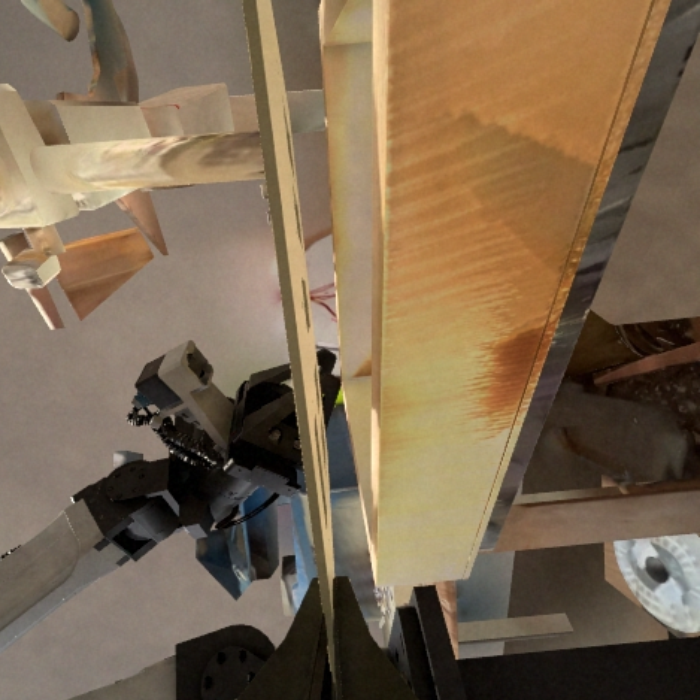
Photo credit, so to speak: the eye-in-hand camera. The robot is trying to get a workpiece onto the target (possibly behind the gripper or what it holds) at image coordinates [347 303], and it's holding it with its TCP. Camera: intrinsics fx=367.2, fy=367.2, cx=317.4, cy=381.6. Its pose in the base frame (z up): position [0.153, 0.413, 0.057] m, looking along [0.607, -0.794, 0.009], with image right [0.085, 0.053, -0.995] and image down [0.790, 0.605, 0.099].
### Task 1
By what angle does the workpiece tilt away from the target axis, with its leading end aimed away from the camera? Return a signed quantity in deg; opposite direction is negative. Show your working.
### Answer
If it were straight, the workpiece would be seen about 91° from end-on
It's seen about 92° from end-on
Its back end leans 92 - 91 = 1° farther from the camera, so its leading end points closer to the camera
=> -1
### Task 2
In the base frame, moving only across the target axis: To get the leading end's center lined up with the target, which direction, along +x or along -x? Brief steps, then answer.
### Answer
Move down in the image ≈ -0.1 mm, along [0.90, 0.44, 0.00]
Move farther from the camera ≈ 7.9 mm, along [0.44, -0.90, 0.00]
x: -0.1 × 0.9 + 7.9 × 0.44 = 3.4 mm
=> +x
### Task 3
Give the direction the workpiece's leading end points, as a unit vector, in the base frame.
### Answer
[-0.02, 0.01, -1.00]
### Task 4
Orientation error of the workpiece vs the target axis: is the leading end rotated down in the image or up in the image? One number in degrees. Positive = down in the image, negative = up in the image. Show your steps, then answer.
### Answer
Leading end at (306, 308)
10 mm back along its center line: (283, 310)
If it were straight, that would be at (283, 310)
The difference has a component of 0.2 px down in the image
At about 2.43 px/mm, that's 0.2 / 2.43 = 0.1 mm
Its back end leans asin(0.1 / 10) = 1° that way, so its leading end points up in the image
=> -1
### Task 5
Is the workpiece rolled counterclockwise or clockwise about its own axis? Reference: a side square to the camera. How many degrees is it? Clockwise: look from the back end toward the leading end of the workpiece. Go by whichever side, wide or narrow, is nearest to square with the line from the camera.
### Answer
Clockwise, 3°
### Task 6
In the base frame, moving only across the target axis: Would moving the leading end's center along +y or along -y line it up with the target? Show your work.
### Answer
Move down in the image ≈ -0.1 mm, along [0.90, 0.44, 0.00]
Move farther from the camera ≈ 7.9 mm, along [0.44, -0.90, 0.00]
y: -0.1 × 0.44 + 7.9 × -0.9 = -7.2 mm
=> -y
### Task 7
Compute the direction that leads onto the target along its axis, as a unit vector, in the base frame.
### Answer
[0.00, 0.00, -1.00]
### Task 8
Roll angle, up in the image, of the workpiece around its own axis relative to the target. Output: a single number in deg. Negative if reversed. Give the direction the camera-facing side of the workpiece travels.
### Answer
23
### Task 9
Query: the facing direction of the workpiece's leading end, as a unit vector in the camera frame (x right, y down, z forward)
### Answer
[0.99, -0.11, -0.03]
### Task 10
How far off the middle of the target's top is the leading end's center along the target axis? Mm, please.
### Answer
17.8 mm
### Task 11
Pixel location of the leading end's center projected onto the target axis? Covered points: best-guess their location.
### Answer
(307, 307)
